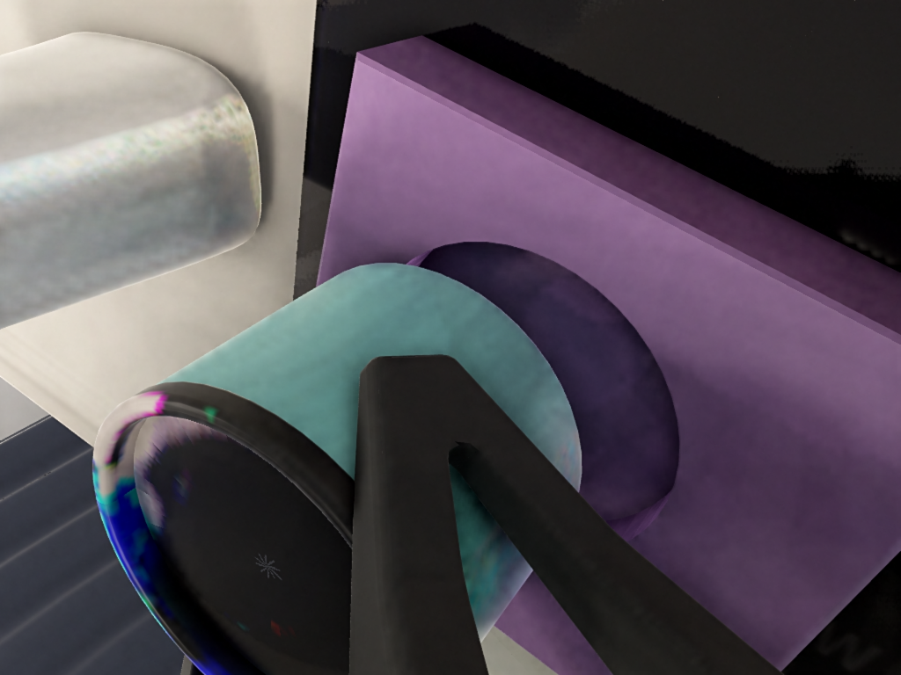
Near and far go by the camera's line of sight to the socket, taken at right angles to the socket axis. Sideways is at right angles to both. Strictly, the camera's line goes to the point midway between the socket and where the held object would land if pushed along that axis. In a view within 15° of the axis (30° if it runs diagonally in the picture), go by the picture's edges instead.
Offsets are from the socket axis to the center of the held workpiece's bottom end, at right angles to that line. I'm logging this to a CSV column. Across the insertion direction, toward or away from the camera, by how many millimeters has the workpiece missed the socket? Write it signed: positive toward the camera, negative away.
-10
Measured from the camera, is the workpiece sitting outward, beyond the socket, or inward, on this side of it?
Outward
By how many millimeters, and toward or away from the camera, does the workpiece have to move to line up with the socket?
10 mm toward the camera.
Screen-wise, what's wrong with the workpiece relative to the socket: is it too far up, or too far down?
It's too far up on the screen.
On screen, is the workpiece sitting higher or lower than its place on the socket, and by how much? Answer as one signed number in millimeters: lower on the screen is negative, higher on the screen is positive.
+9 mm
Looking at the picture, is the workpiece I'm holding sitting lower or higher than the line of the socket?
higher
